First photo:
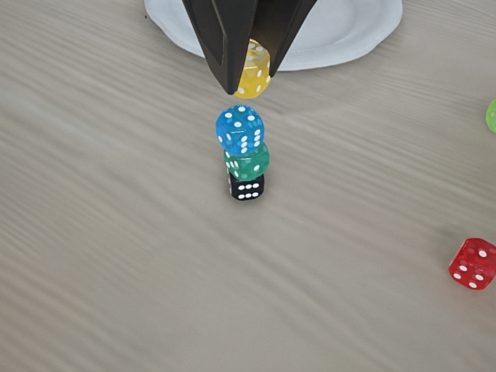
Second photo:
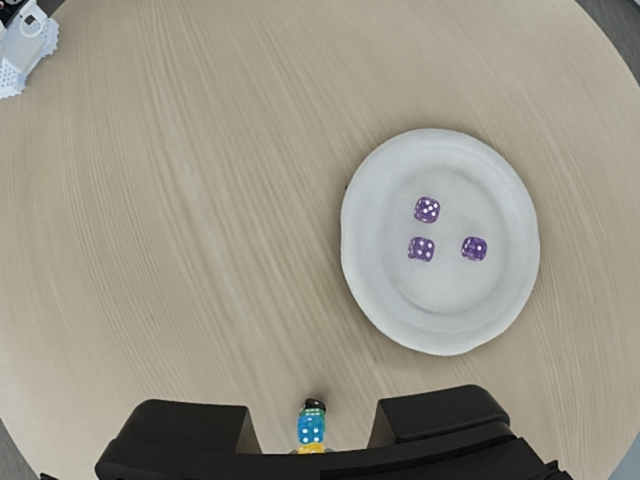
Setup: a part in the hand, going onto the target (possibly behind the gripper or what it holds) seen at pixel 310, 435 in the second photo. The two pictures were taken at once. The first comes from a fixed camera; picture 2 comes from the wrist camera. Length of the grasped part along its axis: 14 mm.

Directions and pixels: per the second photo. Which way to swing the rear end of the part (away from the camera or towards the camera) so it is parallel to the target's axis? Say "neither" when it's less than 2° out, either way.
neither
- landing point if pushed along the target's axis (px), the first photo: (244, 120)
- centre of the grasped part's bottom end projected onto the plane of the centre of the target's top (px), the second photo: (311, 439)
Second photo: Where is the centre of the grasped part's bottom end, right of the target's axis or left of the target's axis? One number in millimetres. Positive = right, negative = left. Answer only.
0.3
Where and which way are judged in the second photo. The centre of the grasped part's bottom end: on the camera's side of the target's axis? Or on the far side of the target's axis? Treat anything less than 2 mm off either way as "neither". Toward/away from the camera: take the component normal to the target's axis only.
far side
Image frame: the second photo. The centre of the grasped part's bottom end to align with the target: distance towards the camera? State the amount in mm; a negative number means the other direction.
2.6
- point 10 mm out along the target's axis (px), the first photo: (240, 95)
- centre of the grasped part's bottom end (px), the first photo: (245, 85)
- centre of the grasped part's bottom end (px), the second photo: (312, 453)
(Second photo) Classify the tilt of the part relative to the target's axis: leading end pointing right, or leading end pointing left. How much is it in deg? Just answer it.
0°
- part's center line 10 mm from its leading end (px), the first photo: (245, 60)
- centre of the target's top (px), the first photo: (239, 116)
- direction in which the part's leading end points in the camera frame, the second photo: [-0.06, 0.11, 0.99]
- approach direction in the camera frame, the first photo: [-0.02, 0.63, 0.77]
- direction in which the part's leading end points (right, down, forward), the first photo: [-0.03, 0.63, 0.78]
